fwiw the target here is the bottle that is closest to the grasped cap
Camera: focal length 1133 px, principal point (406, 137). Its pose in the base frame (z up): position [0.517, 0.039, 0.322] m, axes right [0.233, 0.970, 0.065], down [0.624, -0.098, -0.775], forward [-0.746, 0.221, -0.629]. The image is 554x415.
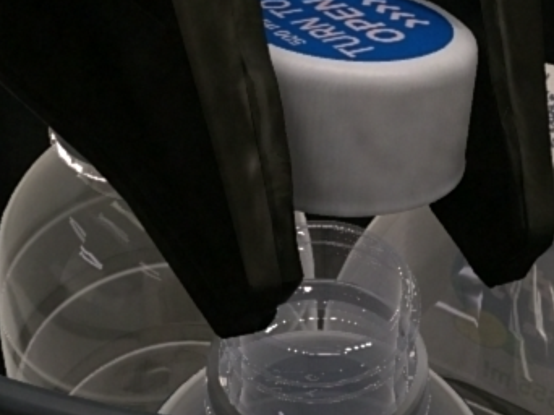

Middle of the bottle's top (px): (320, 282)
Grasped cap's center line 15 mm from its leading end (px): (344, 32)
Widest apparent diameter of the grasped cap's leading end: 265 px
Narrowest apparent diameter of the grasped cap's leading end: 117 px
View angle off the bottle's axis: 44°
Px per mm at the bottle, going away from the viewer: 5.5
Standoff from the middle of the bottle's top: 24.3 mm
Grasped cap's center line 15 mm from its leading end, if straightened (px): (337, 47)
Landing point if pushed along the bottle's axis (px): (329, 293)
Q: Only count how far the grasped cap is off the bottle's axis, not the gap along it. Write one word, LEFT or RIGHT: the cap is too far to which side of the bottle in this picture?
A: RIGHT
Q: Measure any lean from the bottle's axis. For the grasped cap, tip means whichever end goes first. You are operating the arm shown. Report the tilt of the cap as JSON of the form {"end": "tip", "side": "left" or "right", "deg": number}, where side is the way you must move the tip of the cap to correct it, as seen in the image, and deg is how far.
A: {"end": "tip", "side": "right", "deg": 3}
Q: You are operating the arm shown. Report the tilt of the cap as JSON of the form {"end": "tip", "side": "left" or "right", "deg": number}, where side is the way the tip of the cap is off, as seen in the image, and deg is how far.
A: {"end": "tip", "side": "left", "deg": 3}
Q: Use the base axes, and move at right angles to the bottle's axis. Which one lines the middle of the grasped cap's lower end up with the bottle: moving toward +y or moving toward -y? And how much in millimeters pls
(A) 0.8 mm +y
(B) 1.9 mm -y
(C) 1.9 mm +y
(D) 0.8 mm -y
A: D
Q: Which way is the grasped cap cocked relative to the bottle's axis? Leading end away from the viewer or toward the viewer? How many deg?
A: Toward, 14°
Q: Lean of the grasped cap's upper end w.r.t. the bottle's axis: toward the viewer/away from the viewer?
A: Away
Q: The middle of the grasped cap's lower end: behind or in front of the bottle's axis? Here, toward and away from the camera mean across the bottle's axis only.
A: In front
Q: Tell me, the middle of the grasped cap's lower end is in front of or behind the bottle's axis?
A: In front
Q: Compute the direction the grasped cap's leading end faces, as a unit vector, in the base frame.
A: [0.22, -0.10, -0.97]
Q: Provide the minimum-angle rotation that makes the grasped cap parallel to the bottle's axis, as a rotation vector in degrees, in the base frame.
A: [6, 13, 0]
